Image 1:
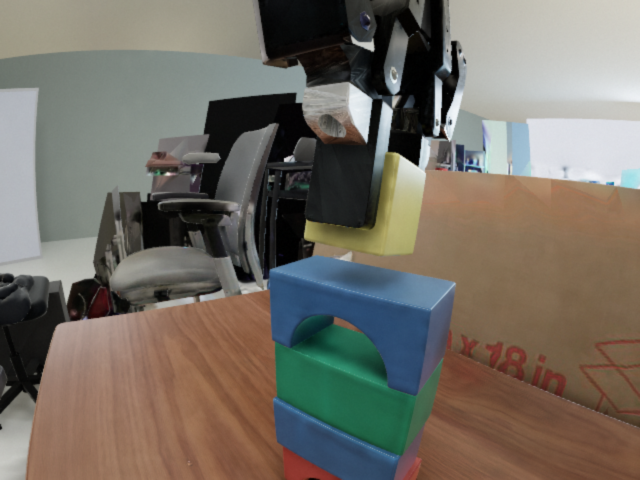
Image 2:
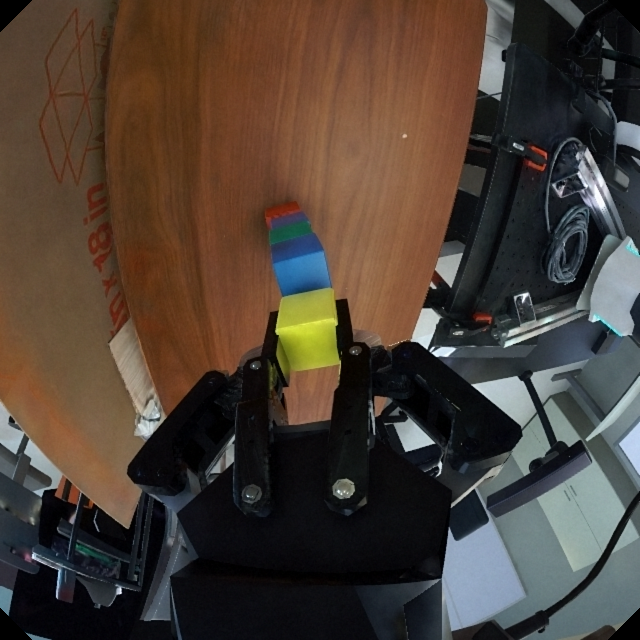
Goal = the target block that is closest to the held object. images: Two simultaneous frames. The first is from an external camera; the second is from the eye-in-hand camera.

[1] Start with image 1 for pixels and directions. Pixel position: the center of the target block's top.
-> x=360, y=275

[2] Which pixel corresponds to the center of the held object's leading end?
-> x=360, y=247

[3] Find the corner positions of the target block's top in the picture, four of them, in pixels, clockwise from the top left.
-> x=267, y=269, x=316, y=254, x=456, y=280, x=430, y=309

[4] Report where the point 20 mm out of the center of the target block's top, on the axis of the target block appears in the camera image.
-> x=363, y=217

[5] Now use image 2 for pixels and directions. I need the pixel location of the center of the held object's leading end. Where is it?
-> x=312, y=312

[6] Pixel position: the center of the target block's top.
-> x=310, y=302

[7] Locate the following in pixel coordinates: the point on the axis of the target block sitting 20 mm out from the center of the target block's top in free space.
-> x=316, y=322

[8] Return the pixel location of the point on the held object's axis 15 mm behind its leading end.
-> x=312, y=329

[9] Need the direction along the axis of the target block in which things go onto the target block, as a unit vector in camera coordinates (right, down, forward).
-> [-0.19, -0.58, 0.79]

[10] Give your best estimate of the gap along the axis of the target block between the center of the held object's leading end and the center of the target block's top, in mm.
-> 10 mm

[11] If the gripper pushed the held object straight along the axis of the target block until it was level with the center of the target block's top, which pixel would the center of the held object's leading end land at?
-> x=310, y=303

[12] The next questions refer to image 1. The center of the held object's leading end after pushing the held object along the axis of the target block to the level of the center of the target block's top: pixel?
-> x=359, y=275

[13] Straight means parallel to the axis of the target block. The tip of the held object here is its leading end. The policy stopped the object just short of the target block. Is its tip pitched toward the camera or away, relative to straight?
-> Its tip is pitched toward the camera.

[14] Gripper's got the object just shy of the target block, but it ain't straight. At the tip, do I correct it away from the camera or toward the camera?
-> Away

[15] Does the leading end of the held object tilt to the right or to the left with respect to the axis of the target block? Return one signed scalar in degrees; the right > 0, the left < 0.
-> -7

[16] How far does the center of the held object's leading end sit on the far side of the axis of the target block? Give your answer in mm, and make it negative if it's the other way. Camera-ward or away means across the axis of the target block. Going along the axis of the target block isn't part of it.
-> 0

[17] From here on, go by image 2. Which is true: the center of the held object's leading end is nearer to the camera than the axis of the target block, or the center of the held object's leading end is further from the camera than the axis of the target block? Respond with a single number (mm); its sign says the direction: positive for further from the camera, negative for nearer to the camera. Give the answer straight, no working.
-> 1
